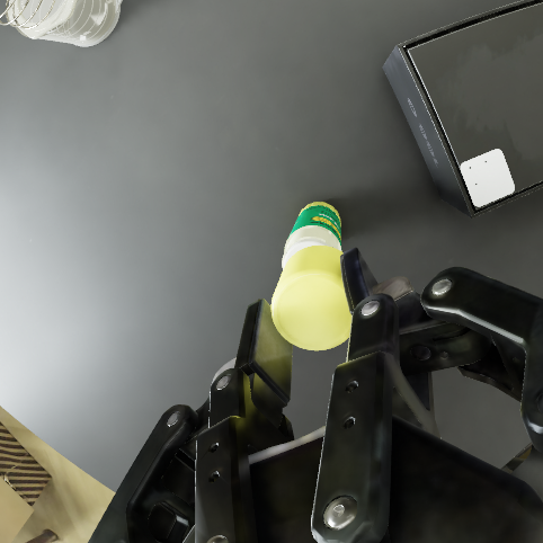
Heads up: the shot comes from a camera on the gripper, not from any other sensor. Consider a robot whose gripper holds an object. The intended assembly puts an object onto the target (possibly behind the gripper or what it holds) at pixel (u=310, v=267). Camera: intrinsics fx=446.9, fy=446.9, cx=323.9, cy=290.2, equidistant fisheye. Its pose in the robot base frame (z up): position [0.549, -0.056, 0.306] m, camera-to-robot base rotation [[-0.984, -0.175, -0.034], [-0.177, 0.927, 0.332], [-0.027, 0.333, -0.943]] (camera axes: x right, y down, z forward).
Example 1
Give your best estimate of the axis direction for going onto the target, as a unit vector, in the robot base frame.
[0.00, 0.00, -1.00]
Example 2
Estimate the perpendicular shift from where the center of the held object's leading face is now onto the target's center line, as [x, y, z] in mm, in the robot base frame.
[5.2, 3.3, 0.0]
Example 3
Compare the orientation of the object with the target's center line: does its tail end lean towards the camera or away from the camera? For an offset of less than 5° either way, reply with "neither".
neither
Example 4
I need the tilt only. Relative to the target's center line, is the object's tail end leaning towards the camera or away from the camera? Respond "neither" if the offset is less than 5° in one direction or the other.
neither
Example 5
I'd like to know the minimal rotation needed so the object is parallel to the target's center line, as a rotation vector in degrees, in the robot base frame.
[3, -1, 0]
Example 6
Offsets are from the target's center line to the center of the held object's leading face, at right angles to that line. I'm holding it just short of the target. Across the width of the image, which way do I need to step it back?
To the left.
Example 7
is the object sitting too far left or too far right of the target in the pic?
too far right
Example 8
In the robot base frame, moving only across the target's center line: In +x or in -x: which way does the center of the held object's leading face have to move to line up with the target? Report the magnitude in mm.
5.2 mm +x
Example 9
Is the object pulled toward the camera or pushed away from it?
pulled
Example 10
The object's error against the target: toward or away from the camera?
Toward
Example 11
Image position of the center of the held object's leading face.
[320, 282]
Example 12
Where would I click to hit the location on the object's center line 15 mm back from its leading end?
[317, 296]
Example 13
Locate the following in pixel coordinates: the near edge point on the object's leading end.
[326, 245]
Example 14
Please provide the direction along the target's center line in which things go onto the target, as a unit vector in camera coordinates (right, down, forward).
[0.03, -0.33, 0.94]
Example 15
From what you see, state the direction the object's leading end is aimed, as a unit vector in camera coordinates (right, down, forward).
[0.05, -0.38, 0.92]
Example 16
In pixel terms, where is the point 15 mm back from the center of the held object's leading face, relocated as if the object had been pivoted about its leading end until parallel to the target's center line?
[318, 295]
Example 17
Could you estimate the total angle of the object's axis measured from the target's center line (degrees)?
3
